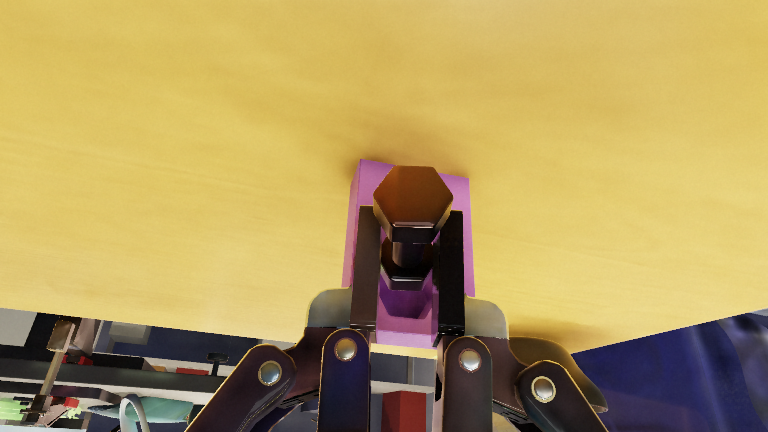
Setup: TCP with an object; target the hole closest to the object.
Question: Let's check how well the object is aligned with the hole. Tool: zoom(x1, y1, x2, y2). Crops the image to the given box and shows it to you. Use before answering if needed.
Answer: zoom(320, 140, 550, 370)
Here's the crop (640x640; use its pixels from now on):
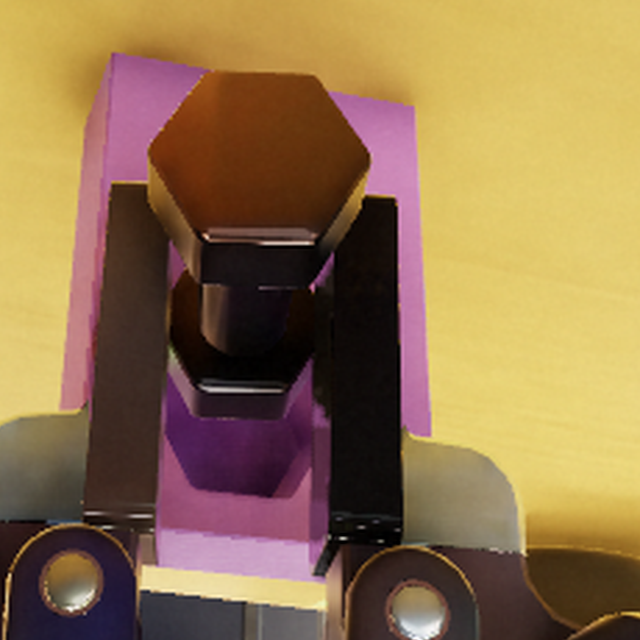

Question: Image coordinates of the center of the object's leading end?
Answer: (238, 353)

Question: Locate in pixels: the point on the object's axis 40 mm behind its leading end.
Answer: (254, 198)

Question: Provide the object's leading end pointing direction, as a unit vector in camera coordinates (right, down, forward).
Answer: [0.00, 0.49, 0.87]

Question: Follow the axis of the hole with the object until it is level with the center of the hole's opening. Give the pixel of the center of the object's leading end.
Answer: (209, 386)

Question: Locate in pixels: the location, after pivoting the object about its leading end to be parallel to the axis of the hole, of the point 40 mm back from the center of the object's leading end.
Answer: (353, 221)

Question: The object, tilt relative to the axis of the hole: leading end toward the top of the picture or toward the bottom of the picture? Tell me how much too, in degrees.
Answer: Down, 3 degrees

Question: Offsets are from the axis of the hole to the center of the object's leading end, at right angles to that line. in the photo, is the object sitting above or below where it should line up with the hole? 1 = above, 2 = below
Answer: 1
